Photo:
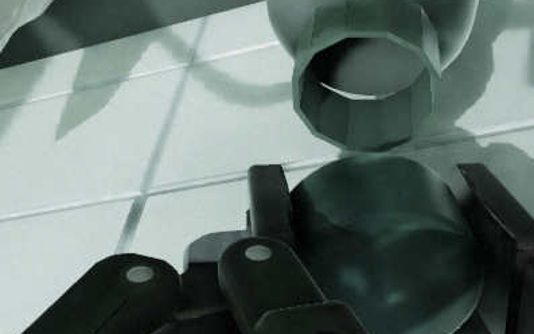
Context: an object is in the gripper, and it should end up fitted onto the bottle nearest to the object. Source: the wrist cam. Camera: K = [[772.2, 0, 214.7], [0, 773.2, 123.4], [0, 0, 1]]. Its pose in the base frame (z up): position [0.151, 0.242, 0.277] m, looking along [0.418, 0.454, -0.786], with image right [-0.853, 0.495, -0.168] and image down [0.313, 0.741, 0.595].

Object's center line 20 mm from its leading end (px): (384, 282)
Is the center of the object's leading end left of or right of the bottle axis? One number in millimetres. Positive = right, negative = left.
0.8
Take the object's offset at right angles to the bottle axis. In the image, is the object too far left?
No
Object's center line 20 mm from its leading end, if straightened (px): (364, 294)
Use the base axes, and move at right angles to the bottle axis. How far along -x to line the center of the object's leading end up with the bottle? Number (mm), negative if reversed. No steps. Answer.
6.7
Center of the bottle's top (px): (365, 94)
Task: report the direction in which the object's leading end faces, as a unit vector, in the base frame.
[0.23, 0.06, -0.97]
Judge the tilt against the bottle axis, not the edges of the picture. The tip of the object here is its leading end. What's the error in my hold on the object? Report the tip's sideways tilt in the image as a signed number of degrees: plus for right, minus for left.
-11°
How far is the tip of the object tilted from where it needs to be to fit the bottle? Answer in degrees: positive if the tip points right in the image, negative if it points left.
-11°
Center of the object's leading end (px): (366, 221)
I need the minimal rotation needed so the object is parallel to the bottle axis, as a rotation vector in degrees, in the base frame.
[-3, 14, 0]
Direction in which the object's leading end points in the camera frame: [-0.01, -0.46, 0.89]
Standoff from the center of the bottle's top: 21.7 mm
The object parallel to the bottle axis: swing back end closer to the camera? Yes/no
No
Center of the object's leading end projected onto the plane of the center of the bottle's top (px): (367, 157)
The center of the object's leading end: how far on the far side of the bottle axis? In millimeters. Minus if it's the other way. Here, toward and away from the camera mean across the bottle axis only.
17.9
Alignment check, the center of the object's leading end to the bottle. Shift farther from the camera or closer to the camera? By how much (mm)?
Closer, 17.9 mm
